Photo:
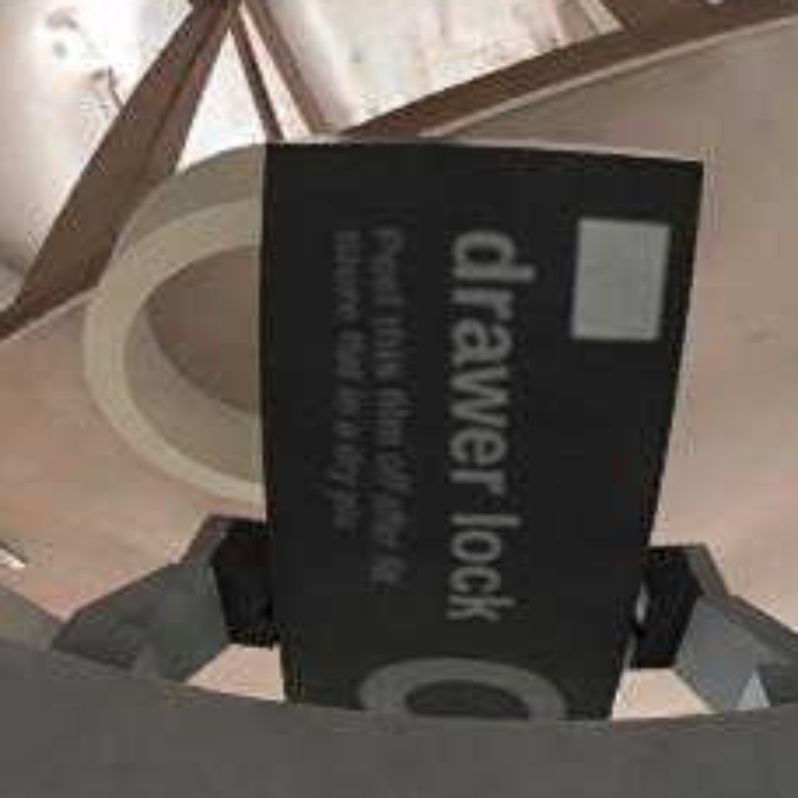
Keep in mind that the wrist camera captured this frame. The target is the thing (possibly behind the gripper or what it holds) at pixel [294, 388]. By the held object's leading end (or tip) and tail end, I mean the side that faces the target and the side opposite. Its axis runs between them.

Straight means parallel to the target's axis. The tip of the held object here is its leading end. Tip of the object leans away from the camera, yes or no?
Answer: Yes
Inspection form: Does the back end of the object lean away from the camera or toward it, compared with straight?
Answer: The back end leans 22.9° toward the camera.
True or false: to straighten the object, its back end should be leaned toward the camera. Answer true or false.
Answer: false
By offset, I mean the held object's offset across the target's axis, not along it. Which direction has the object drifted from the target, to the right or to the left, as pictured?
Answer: It has drifted to the right.
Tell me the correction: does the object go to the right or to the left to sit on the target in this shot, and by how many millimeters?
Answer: To the left, 28.2 millimeters
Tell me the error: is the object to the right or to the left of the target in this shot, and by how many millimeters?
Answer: To the right, 28.2 millimeters
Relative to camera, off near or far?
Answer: Far
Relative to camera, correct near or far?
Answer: Near
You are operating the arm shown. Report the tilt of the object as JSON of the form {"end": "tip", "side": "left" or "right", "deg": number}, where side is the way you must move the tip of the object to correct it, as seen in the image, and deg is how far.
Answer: {"end": "tip", "side": "left", "deg": 10.5}
